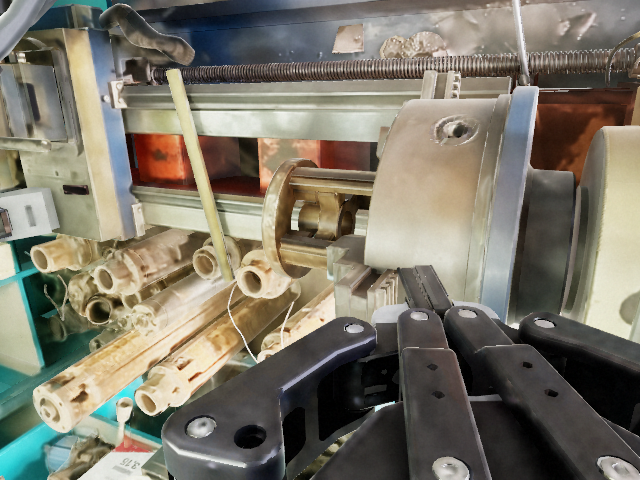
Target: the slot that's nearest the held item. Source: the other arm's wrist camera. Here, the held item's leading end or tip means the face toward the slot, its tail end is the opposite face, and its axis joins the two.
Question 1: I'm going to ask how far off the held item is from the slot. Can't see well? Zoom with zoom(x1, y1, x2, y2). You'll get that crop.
zoom(0, 150, 100, 250)
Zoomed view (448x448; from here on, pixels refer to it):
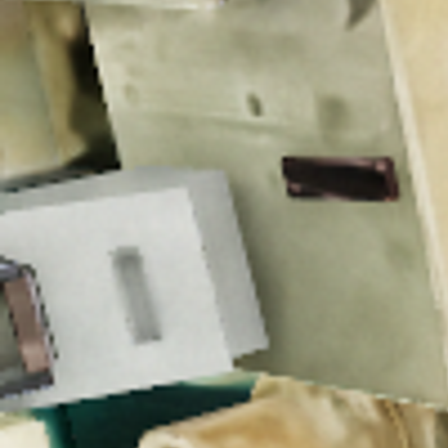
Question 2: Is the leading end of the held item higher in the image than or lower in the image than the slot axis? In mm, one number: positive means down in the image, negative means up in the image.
+0.3
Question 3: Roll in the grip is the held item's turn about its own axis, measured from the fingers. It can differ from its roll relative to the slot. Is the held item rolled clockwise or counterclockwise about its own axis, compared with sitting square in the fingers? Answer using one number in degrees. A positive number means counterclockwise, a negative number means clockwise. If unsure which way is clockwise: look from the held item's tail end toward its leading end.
0
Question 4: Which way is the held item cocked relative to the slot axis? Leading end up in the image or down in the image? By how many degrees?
Hard to tell from this view: somewhere between 15 degrees up and 15 degrees down. I'd look again from closer, or from another side.
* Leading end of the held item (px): (30, 319)
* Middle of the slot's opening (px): (29, 313)
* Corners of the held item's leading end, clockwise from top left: (3, 273), (31, 269), (56, 364), (30, 368)
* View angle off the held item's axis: 13 degrees
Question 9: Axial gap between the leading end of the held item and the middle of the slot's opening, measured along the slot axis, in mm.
Unclear when looking along the axis: about 0 to 25 mm. A side view would settle it.
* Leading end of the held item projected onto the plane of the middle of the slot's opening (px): (31, 314)
